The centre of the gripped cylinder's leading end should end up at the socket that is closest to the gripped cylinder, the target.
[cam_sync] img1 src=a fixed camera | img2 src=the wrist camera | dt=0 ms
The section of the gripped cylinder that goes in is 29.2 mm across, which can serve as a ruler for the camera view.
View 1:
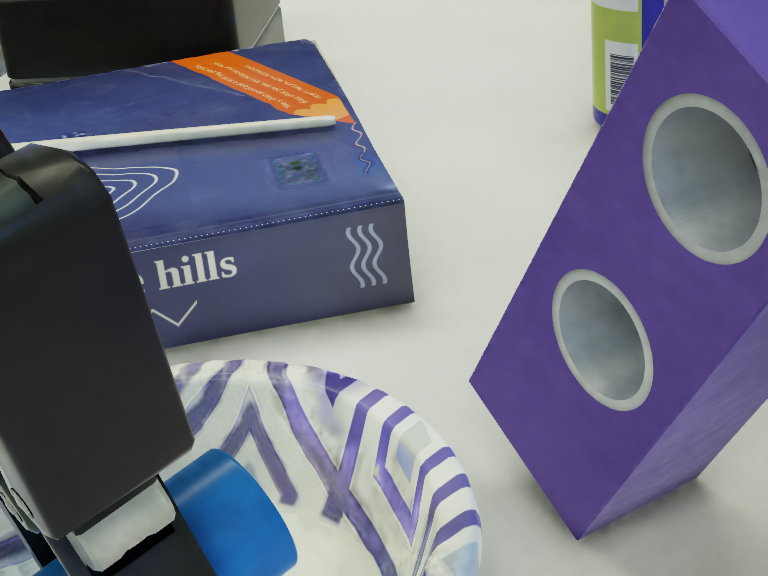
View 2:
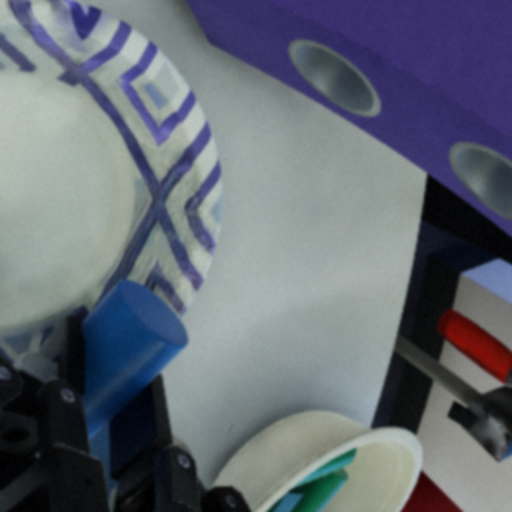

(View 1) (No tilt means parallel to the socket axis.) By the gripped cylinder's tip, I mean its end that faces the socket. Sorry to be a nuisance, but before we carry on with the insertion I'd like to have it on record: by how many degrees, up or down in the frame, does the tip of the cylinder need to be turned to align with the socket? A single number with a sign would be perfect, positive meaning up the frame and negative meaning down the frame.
-12.6°

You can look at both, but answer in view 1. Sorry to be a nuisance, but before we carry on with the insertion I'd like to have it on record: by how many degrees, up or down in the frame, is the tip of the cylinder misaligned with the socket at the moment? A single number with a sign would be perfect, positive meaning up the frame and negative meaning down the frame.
+12.6°

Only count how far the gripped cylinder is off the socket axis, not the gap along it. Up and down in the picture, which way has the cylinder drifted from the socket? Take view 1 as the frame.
Down

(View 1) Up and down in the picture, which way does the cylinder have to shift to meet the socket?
Up

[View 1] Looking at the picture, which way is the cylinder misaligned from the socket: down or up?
Down

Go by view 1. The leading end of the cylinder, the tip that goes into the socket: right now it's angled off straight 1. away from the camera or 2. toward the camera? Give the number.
2

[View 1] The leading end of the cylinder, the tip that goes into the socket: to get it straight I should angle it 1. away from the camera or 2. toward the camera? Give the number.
1
